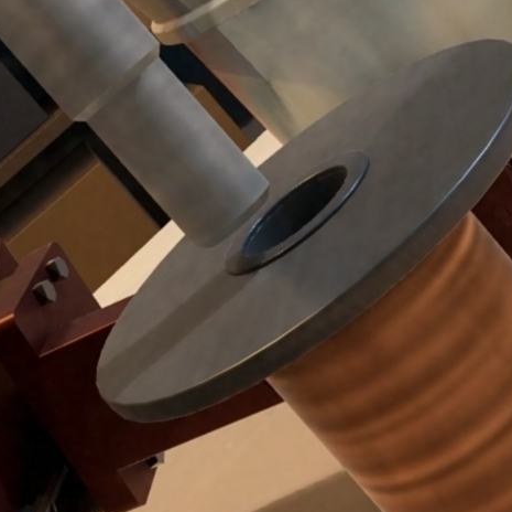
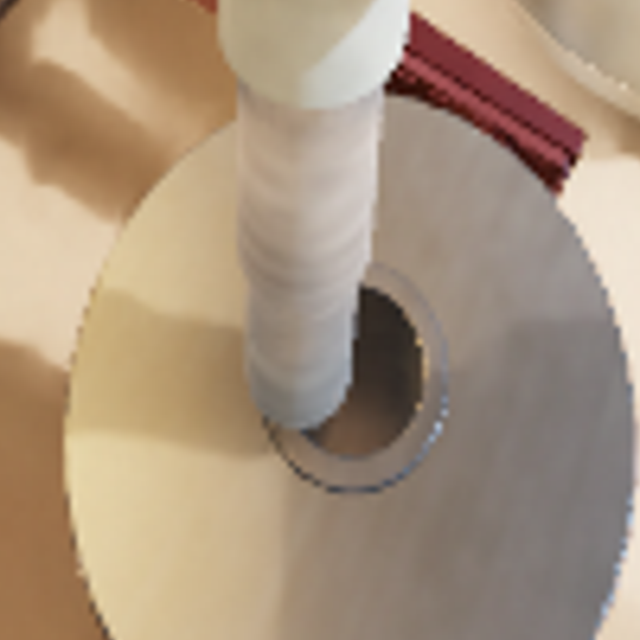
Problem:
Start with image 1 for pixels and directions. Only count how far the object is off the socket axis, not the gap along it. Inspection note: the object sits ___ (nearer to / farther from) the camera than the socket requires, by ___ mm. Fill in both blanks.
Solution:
Nearer to, 2.7 mm
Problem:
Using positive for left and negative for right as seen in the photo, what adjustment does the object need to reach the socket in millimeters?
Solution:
-5.0 mm
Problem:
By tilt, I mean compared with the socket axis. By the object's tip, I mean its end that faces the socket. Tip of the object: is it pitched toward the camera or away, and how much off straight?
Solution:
Toward, 7°
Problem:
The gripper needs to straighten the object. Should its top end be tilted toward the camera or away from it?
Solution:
toward
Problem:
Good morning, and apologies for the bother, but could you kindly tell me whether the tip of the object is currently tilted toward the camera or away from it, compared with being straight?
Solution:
Toward
